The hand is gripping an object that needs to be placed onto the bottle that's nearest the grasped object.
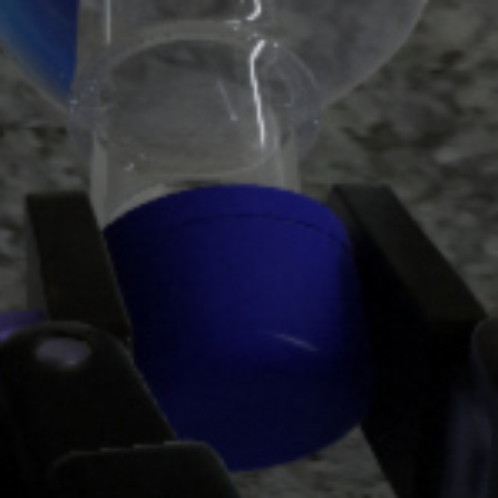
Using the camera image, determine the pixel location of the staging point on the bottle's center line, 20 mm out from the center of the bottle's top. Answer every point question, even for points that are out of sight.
(200, 384)

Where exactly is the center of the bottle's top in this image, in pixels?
(195, 242)

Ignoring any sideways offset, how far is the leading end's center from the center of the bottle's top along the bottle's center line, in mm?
7 mm

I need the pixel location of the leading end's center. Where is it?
(214, 260)

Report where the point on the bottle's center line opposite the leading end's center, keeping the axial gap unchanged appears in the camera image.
(197, 290)

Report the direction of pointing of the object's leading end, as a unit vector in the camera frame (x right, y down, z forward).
[-0.03, -0.77, 0.64]

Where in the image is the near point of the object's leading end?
(213, 183)

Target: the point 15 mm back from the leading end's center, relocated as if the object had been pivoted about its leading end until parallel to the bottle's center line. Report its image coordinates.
(218, 372)

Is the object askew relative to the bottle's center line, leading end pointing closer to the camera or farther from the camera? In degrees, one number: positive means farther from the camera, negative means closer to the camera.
-7.4

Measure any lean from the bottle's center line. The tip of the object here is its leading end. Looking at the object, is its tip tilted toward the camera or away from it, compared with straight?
toward

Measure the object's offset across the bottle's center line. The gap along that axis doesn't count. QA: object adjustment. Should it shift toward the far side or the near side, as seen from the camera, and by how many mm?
Far side, 5 mm

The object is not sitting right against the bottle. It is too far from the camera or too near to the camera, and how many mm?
Too near to the camera, by 5 mm.

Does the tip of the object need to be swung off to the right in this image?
Yes.

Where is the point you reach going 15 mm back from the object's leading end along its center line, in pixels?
(233, 381)

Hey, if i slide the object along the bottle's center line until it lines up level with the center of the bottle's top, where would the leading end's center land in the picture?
(211, 212)
